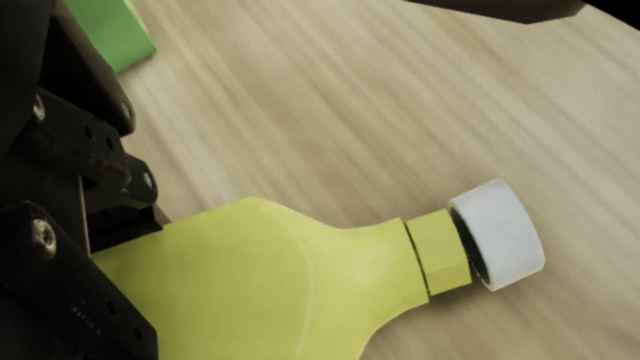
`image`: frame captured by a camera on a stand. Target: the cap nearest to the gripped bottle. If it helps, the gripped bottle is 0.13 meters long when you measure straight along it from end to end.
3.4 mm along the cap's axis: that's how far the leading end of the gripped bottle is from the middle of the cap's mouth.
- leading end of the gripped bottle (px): [456, 245]
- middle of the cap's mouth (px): [470, 245]
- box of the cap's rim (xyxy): [450, 206, 491, 285]
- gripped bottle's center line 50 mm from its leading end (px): [280, 305]
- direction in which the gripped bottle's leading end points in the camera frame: [0.95, -0.32, -0.02]
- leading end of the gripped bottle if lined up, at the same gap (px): [458, 250]
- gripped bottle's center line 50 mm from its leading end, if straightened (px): [287, 324]
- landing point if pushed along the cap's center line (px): [468, 239]
